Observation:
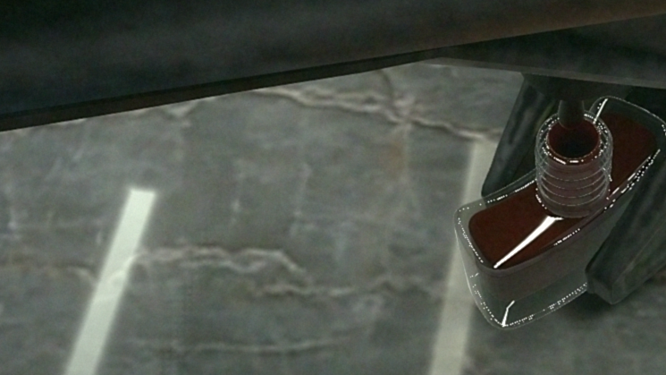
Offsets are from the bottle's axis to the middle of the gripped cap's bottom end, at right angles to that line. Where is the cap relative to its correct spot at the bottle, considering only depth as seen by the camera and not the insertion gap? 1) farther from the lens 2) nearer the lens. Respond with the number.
1
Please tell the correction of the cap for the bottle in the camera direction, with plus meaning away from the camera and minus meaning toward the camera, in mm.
-1.8 mm
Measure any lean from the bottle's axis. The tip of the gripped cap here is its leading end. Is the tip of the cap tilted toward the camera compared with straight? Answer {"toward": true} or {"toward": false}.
{"toward": false}
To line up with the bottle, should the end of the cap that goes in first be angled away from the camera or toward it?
toward
